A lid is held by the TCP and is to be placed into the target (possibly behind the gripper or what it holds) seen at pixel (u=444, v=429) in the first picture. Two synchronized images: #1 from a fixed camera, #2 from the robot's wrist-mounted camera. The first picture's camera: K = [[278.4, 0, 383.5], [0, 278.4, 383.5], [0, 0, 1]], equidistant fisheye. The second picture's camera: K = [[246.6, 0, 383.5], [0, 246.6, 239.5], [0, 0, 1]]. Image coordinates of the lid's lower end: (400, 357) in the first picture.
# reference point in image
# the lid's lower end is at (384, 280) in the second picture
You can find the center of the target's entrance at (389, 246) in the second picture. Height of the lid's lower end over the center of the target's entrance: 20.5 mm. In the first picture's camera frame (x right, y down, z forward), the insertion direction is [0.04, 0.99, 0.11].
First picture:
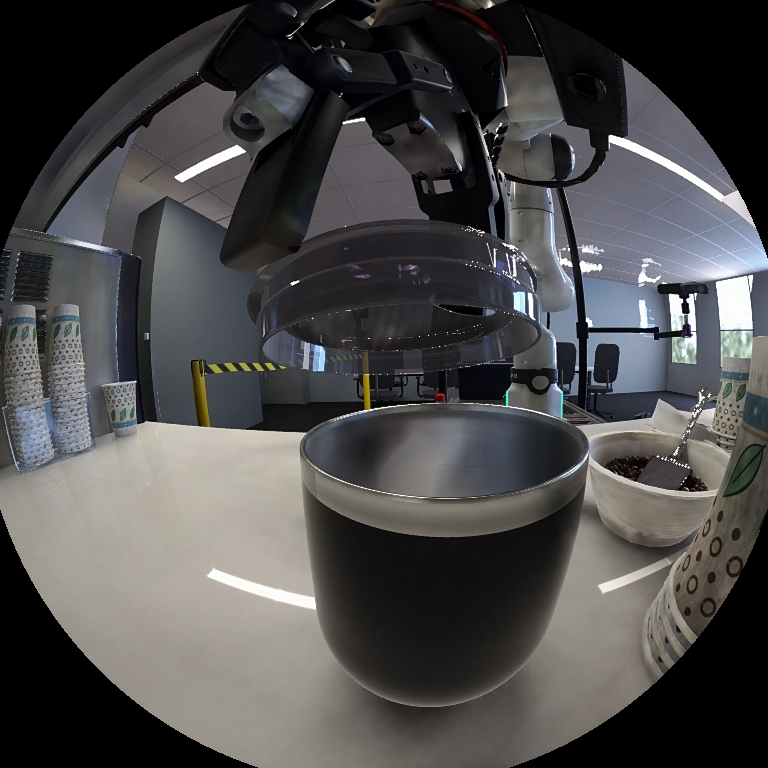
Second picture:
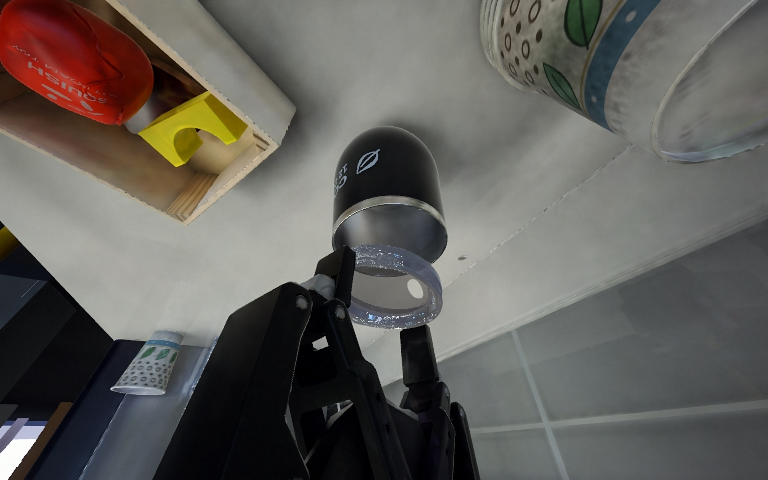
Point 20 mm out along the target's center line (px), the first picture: (444, 357)
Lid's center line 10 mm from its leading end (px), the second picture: (381, 293)
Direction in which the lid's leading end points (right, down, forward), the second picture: [0.17, -0.71, 0.69]
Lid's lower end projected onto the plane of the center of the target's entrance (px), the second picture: (383, 256)
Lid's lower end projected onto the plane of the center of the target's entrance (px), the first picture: (403, 431)
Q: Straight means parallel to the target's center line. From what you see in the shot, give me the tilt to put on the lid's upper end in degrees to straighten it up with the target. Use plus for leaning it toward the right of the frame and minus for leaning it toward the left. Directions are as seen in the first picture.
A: 2°
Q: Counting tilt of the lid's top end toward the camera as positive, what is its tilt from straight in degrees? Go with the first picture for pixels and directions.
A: -12°
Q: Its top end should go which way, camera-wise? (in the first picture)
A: Toward the camera.
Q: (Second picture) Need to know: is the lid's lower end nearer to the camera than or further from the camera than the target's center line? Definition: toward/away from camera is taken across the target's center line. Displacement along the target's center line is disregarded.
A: Further
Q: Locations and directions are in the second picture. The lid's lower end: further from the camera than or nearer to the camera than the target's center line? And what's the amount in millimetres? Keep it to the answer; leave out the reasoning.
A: 10.8 mm further
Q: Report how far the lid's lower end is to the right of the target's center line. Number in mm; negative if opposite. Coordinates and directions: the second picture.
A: -4.7
